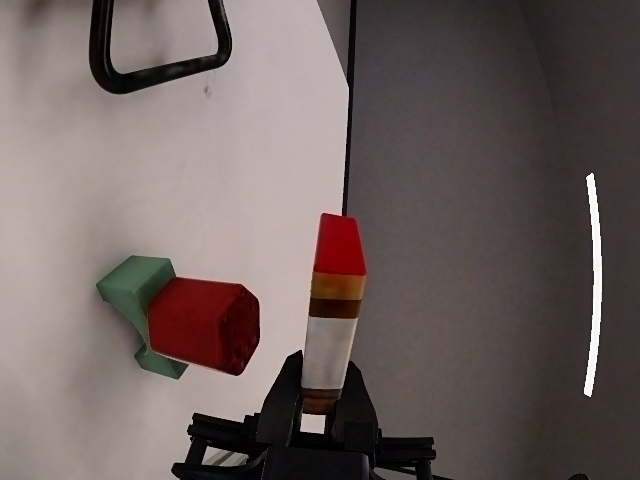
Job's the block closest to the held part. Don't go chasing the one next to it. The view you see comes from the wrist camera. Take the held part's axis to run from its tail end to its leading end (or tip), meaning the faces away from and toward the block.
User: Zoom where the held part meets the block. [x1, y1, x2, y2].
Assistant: [120, 150, 430, 460]
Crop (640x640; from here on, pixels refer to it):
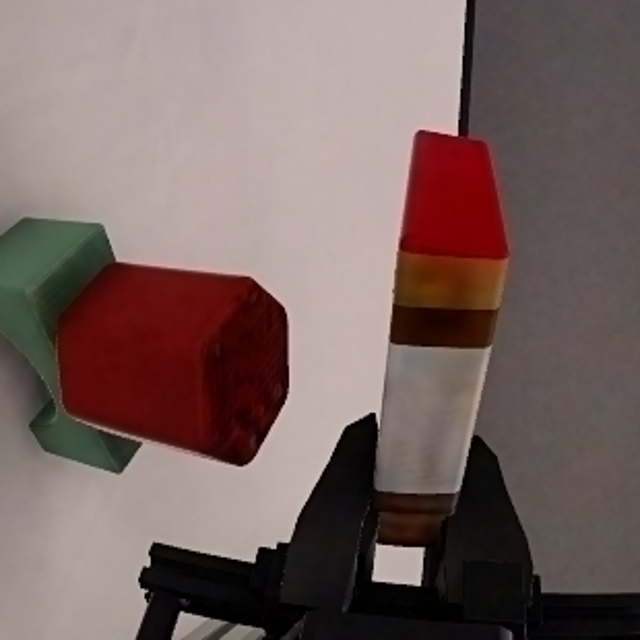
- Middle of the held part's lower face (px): (388, 341)
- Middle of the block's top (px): (253, 373)
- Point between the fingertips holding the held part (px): (409, 467)
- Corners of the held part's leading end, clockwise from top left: (413, 123), (383, 394), (364, 547), (397, 240)
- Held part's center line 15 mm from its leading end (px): (461, 349)
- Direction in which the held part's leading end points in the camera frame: [-0.99, -0.11, 0.00]
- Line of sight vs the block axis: 62 deg
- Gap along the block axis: 30.0 mm
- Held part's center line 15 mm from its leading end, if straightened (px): (460, 347)
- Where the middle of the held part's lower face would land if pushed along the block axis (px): (257, 326)
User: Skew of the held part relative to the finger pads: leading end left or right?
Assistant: Left
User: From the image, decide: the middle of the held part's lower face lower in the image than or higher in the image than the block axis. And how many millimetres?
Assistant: Higher, 10.5 mm
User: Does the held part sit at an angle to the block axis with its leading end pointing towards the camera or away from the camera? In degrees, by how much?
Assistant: Towards, 16 deg
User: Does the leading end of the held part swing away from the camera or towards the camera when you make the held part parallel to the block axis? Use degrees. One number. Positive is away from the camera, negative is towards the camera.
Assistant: 16
